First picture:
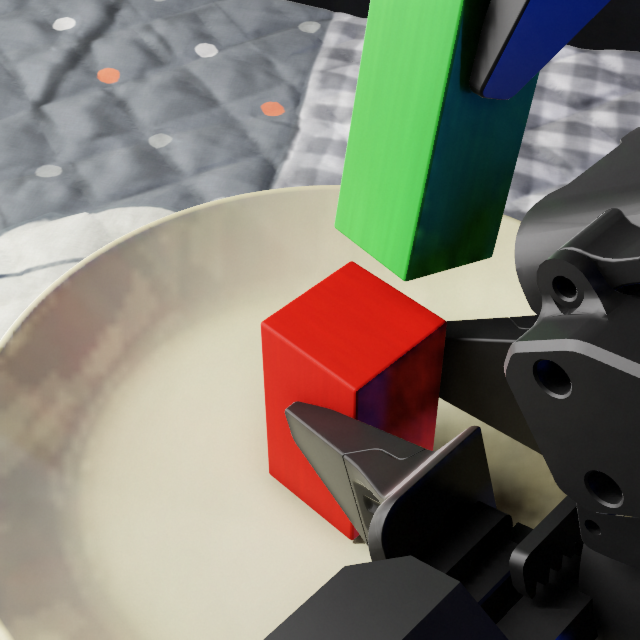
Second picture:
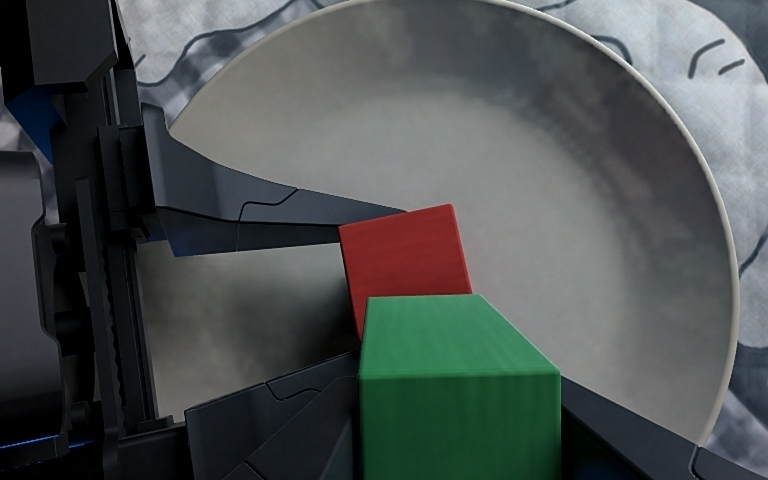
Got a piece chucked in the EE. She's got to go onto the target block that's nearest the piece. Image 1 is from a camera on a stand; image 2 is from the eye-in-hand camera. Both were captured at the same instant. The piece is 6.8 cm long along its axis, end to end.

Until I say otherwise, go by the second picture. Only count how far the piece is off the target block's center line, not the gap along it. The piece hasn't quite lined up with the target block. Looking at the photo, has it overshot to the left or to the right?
It has overshot to the right.
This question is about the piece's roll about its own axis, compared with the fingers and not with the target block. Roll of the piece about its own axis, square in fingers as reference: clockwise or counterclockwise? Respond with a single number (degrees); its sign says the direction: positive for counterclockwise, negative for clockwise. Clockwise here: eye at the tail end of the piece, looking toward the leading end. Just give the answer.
-1
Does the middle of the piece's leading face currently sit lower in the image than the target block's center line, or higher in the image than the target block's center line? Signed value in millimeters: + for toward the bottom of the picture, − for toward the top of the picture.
20.6
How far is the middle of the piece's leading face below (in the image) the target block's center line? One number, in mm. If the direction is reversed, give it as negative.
20.6
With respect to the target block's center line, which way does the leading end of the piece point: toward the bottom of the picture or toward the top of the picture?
Up
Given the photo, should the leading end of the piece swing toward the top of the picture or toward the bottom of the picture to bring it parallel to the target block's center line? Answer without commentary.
Down
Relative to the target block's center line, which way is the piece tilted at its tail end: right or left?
Right
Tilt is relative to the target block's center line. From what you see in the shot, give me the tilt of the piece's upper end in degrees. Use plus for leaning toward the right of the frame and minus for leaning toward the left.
5°
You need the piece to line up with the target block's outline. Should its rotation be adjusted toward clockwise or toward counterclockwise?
It should be adjusted toward counterclockwise.
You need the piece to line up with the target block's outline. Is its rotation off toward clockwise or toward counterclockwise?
It's off toward clockwise.
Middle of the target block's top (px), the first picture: (353, 320)
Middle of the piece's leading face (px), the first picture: (412, 243)
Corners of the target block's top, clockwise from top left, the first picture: (257, 320), (351, 257), (449, 320), (356, 392)
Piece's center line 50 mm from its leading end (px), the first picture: (454, 42)
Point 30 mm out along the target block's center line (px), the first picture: (358, 222)
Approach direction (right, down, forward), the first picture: [-0.01, 0.71, 0.70]
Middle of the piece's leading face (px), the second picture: (425, 352)
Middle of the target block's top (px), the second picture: (405, 272)
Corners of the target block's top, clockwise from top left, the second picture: (335, 225), (452, 201), (479, 320), (357, 345)
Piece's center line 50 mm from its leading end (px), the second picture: (447, 426)
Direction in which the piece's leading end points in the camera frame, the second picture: [-0.01, -0.07, 1.00]
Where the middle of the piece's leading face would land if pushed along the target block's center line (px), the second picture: (426, 351)
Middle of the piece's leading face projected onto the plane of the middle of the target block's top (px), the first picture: (409, 275)
